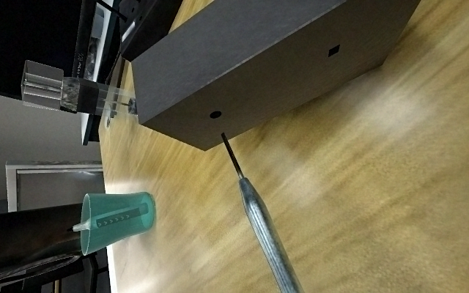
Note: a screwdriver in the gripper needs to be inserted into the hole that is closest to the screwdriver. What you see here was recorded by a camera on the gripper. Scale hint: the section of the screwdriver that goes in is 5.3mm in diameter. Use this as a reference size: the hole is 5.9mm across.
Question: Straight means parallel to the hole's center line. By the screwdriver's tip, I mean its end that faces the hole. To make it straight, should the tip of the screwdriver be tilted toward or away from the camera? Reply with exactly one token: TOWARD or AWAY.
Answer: TOWARD
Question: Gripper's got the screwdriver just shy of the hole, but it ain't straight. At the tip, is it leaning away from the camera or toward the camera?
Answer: Away
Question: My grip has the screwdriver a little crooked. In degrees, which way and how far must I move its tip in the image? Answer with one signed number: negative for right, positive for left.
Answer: -4°
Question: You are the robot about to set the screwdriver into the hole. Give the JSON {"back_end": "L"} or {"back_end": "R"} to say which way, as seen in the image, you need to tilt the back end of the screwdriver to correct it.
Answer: {"back_end": "L"}
